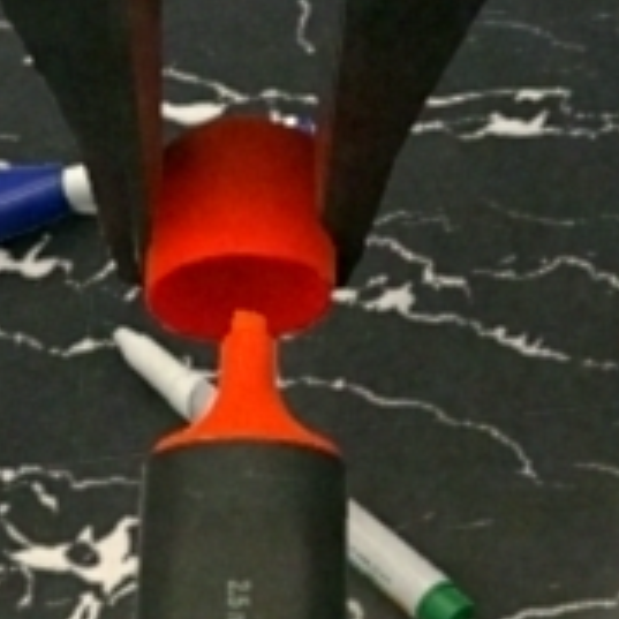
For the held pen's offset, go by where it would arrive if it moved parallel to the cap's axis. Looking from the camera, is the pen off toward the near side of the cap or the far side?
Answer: Far side
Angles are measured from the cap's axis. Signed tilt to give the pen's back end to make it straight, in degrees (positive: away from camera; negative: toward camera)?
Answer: -7.3°
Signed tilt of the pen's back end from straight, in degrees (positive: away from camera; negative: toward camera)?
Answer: +7.3°
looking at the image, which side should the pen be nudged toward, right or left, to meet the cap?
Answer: left
